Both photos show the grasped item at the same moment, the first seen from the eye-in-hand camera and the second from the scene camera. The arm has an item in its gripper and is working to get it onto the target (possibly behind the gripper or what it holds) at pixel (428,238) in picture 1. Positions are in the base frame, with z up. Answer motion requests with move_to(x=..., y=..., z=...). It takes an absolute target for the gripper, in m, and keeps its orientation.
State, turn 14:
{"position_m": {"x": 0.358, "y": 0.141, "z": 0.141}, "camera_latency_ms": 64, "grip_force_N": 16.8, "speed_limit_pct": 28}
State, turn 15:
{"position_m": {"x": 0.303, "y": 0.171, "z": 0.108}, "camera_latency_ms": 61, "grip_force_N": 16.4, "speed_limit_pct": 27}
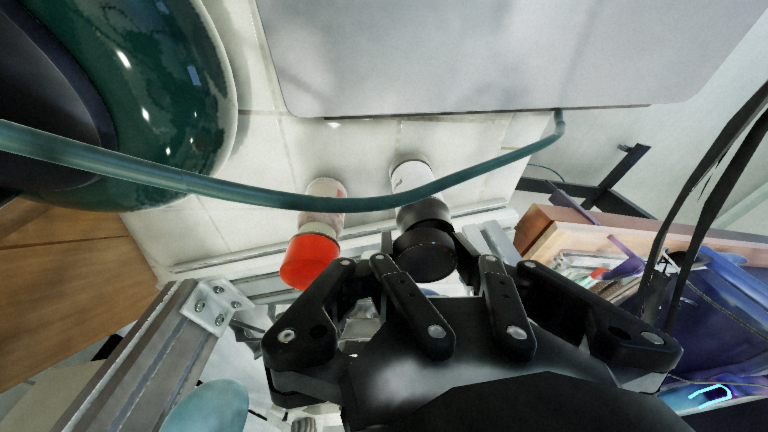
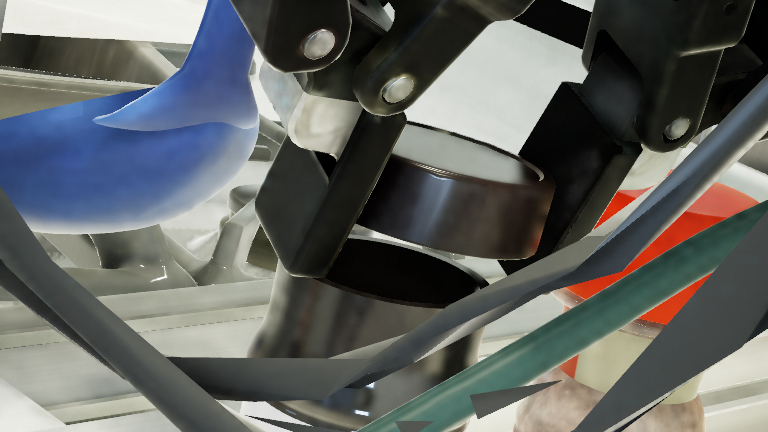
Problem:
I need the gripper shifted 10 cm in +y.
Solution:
move_to(x=0.303, y=0.271, z=0.108)

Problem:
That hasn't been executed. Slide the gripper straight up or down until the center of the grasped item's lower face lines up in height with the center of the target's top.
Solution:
move_to(x=0.303, y=0.171, z=0.099)

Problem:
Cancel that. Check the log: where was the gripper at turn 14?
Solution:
{"x": 0.358, "y": 0.141, "z": 0.141}
